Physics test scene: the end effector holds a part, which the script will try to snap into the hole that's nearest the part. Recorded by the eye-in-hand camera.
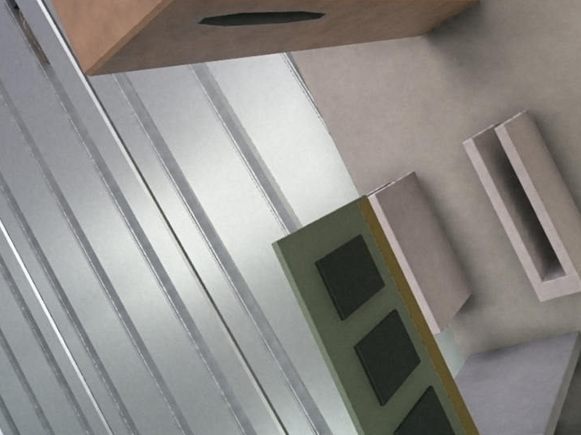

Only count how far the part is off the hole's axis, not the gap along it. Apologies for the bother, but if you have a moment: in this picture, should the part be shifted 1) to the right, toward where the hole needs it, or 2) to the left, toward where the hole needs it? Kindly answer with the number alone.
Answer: 1

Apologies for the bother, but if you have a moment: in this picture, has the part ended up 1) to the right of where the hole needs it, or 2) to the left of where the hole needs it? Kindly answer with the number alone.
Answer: 2

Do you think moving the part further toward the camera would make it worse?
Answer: No

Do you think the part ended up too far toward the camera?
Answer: No
